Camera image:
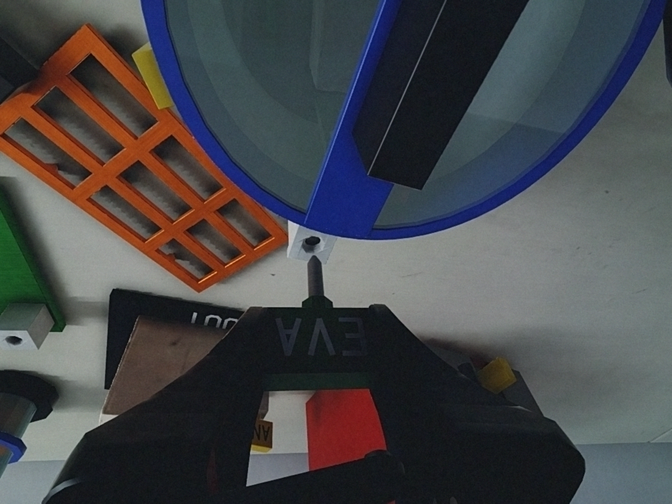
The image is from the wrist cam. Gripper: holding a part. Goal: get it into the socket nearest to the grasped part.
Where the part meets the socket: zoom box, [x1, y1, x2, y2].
[260, 220, 360, 320]
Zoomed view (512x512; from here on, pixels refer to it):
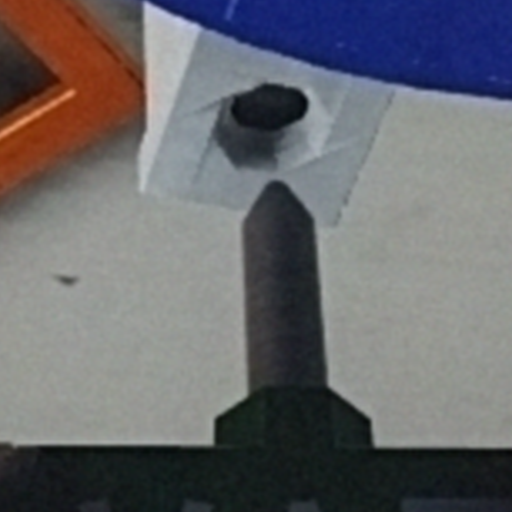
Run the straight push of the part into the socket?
Yes. It's lined up and straight, so slide it straight in.
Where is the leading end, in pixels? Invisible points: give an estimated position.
[276, 188]
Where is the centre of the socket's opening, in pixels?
[273, 127]
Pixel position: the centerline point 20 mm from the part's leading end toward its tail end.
[286, 365]
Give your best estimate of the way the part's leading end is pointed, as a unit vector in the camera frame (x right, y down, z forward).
[-0.08, -0.64, 0.76]
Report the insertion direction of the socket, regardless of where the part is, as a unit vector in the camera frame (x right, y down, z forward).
[-0.11, -0.64, 0.76]
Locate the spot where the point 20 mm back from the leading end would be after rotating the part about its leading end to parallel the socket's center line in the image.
[294, 365]
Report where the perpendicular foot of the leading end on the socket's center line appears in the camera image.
[279, 183]
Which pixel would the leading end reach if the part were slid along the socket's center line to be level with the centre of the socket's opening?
[270, 131]
